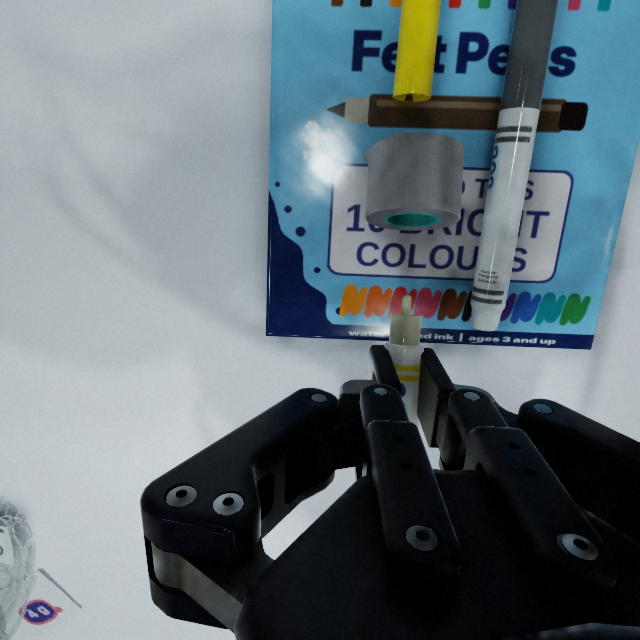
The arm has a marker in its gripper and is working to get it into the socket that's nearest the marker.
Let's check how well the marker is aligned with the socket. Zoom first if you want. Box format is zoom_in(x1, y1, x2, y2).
zoom_in(280, 140, 560, 420)
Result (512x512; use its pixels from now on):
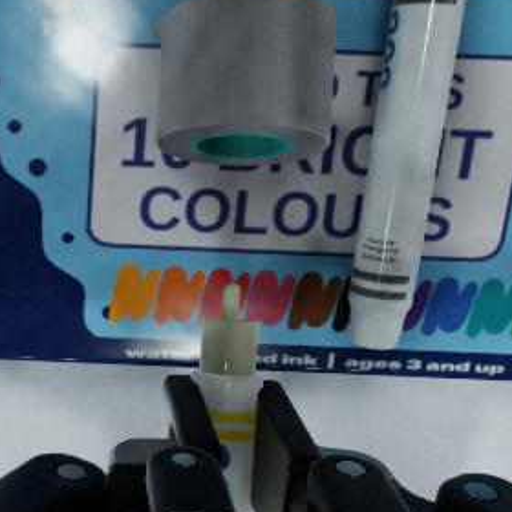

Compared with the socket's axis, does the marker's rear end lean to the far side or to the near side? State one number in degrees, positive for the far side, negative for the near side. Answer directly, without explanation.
4

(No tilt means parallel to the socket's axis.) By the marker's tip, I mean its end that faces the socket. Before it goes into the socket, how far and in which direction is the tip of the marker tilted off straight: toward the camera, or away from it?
4° toward the camera

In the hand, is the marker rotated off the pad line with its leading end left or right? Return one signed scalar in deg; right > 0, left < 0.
0

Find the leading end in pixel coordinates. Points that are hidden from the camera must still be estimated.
[232, 282]

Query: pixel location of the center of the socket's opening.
[241, 146]

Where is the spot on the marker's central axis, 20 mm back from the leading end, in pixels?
[226, 377]

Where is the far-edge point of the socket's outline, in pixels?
[240, 157]

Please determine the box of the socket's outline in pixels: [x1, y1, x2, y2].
[196, 135, 286, 157]

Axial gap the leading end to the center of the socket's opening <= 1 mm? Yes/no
No

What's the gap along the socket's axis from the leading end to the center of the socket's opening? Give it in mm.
27.6 mm

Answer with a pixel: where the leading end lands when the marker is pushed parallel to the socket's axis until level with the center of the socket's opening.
[239, 150]

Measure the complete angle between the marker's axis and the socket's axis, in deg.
4 deg
